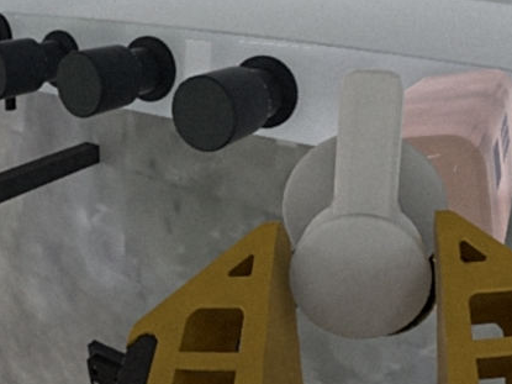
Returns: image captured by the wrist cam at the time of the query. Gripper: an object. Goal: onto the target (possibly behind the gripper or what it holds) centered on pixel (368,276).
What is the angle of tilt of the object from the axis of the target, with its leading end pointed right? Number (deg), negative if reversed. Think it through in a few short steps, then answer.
Leading end at [365, 210]
30 mm back along its center line: [361, 263]
If it were straight, that would be at [322, 260]
The difference has a component of 37.8 px right
At about 4.61 px/mm, that's 37.8 / 4.61 = 8.2 mm
Its back end leans asin(8.2 / 30) = 16° that way, so its leading end points left
Answer: -16

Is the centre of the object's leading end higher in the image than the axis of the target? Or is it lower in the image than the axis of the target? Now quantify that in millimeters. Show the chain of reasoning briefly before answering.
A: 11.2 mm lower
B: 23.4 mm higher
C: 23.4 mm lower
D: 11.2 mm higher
Leading end at [365, 210], target at [368, 276]
Gap along the axis ≈ 8.0 mm
Pushed straight on, it lands at [374, 199]
Its miss has a component of 77.6 px toward the top of the picture
Scale that way ≈ 3.31 px/mm
Offset = 77.6 / 3.31 = 23.4 mm
Answer: B

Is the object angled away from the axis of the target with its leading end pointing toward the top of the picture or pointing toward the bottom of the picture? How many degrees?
0°

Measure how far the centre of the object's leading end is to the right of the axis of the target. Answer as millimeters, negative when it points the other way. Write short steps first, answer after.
Leading end at [365, 210], target at [368, 276]
Gap along the axis ≈ 8.0 mm
Pushed straight on, it lands at [374, 199]
Its miss has a component of 4.6 px right
Scale that way ≈ 3.53 px/mm
Offset = 4.6 / 3.53 = 1.3 mm
Answer: 1.3
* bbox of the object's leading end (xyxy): [283, 130, 447, 282]
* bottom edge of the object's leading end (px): [364, 282]
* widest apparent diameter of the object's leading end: 164 px
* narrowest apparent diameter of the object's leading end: 152 px
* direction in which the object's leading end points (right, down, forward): [0.05, -0.23, 0.97]
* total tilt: 16°
